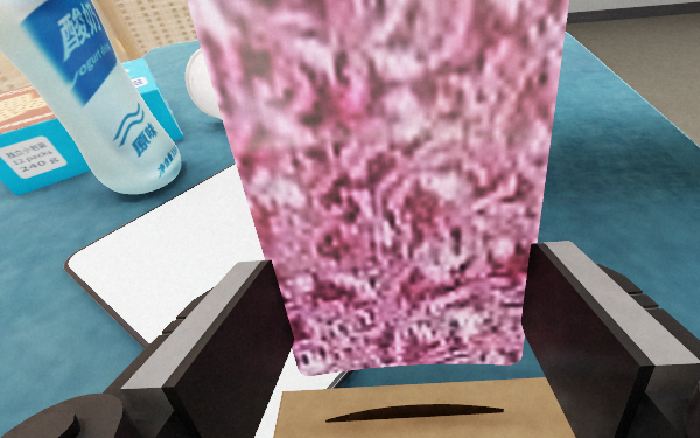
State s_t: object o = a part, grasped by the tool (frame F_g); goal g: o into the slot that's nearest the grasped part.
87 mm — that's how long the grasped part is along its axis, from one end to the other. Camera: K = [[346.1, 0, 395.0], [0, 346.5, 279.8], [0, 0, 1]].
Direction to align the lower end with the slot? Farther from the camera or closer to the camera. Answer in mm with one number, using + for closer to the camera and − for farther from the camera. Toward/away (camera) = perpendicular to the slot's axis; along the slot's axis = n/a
0

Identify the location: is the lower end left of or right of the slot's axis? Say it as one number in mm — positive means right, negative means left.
0

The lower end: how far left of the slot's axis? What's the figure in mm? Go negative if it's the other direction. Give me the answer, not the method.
0

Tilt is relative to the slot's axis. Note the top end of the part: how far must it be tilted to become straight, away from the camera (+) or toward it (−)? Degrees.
-18°

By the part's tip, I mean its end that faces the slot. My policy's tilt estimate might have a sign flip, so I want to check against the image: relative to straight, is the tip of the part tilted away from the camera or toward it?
The tip is tilted toward the camera.

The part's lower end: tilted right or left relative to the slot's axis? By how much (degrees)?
0 deg

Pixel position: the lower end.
[409, 368]

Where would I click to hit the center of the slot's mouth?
[413, 411]

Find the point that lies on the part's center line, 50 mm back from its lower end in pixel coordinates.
[393, 167]

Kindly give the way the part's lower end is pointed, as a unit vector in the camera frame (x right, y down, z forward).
[0.08, 0.86, 0.50]

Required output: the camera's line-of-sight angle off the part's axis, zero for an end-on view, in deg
46 deg

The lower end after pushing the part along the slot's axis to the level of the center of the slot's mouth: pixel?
[412, 411]

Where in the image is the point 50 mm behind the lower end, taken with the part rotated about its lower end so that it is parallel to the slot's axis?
[397, 207]
